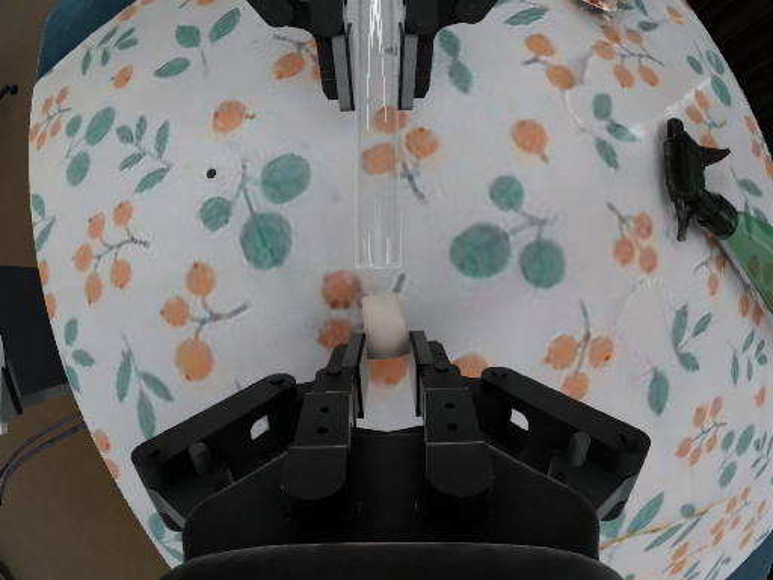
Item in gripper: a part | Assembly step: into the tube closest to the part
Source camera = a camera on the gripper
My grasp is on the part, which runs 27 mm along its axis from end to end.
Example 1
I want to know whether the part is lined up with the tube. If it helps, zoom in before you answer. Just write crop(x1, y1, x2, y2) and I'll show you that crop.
crop(320, 250, 480, 410)
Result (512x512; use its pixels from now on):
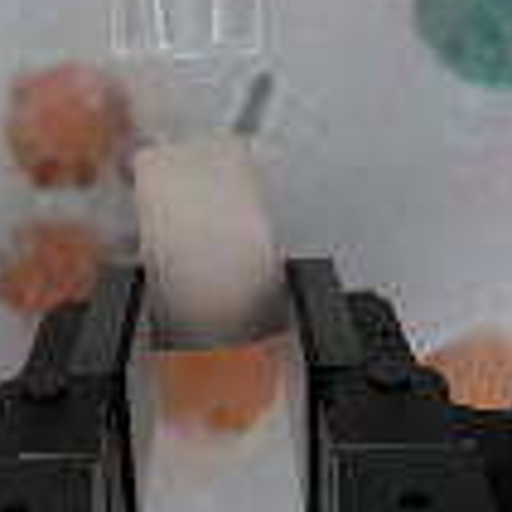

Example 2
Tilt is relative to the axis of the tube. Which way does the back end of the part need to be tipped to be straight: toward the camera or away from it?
The back end needs to be tipped away from the camera.

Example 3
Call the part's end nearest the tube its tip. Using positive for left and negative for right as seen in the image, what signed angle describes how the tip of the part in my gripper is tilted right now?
8°

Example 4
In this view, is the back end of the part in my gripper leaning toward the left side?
No
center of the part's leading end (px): [190, 143]
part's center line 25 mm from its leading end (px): [219, 326]
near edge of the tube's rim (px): [187, 50]
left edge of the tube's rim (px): [121, 55]
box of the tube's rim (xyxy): [122, 50, 252, 58]
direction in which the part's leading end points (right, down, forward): [-0.16, -0.98, 0.07]
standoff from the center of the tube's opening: 11.7 mm
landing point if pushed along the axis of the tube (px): [188, 56]
